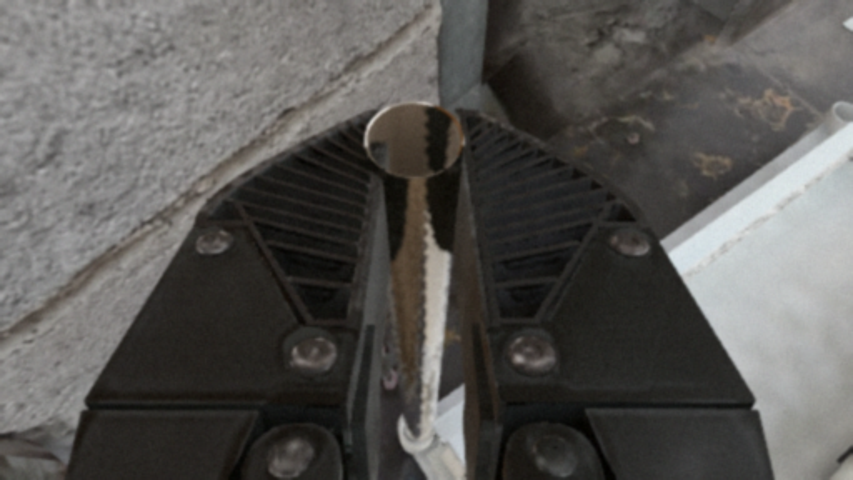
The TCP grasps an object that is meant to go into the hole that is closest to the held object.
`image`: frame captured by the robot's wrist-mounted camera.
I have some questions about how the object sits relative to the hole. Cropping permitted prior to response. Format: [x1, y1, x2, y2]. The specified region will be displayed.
[330, 310, 500, 480]
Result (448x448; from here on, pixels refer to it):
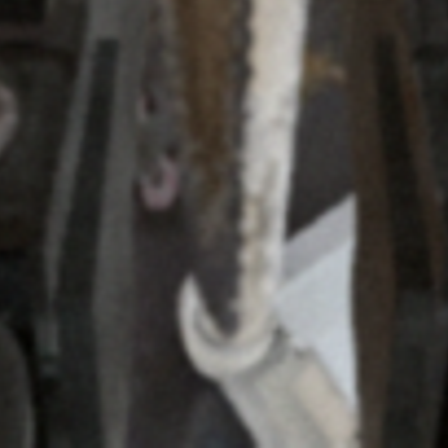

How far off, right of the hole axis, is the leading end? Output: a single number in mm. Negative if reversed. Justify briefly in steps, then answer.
Leading end at (236, 306), hole at (228, 306)
Gap along the axis ≈ 2.3 mm
Pushed straight in, it lands at (236, 308)
Its miss has a component of 8.4 px right
Scale that way ≈ 4.95 px/mm
Offset = 8.4 / 4.95 = 1.7 mm
Final answer: 1.7

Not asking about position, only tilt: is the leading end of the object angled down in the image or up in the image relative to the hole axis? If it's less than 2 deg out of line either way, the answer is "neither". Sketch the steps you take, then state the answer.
Leading end at (236, 306)
50 mm back along its center line: (235, 249)
If it were straight, that would be at (238, 267)
The difference has a component of 17.6 px up in the image
At about 6.12 px/mm, that's 17.6 / 6.12 = 2.9 mm
Its upper end leans asin(2.9 / 50) = 3° that way, so its leading end points down in the image
Final answer: down

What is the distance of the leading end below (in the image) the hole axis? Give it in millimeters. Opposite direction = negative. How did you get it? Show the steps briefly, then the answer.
Leading end at (236, 306), hole at (228, 306)
Gap along the axis ≈ 2.3 mm
Pushed straight in, it lands at (236, 308)
Its miss has a component of 1.5 px down in the image
Scale that way ≈ 5.2 px/mm
Offset = 1.5 / 5.2 = 0.3 mm
Final answer: 0.3

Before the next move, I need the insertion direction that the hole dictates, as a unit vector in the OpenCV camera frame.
[-0.02, 0.44, 0.90]

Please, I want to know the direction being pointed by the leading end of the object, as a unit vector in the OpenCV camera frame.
[-0.01, 0.49, 0.87]

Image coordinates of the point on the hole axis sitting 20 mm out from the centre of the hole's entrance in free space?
(228, 292)
